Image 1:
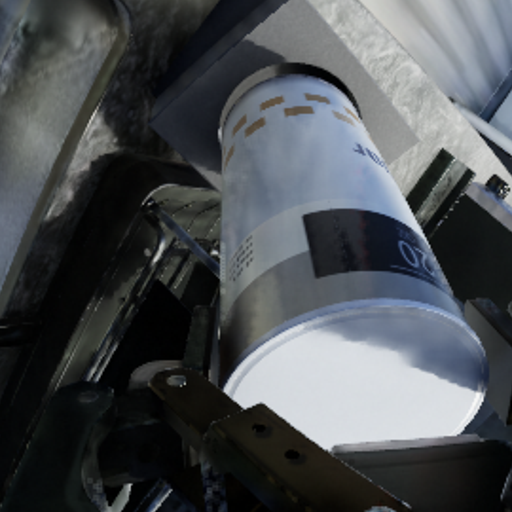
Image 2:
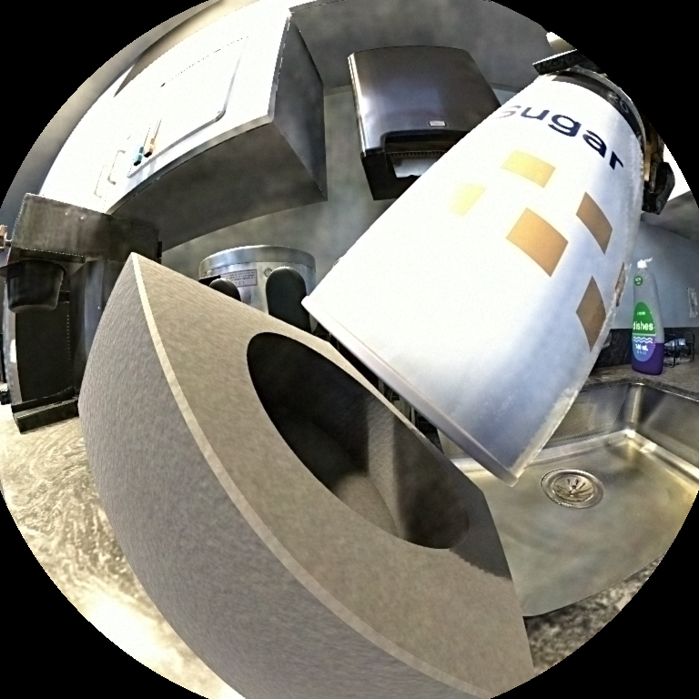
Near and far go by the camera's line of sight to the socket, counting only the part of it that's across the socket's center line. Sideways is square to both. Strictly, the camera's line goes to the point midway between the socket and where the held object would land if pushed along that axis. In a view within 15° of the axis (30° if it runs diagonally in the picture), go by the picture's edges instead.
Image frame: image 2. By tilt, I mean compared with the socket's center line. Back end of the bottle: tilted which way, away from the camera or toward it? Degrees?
Away from the camera, 3°
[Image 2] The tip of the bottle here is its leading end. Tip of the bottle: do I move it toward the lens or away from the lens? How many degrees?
Away from the lens, 3°
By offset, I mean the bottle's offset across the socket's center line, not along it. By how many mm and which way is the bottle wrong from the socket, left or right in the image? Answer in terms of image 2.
1.1 mm right
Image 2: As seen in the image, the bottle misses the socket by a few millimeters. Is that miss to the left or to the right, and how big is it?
To the right, 1.1 mm
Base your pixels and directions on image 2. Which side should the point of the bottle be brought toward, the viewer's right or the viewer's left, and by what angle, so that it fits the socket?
The viewer's left, 2°
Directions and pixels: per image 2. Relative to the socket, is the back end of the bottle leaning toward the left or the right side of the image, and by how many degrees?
Toward the left side, 2 degrees
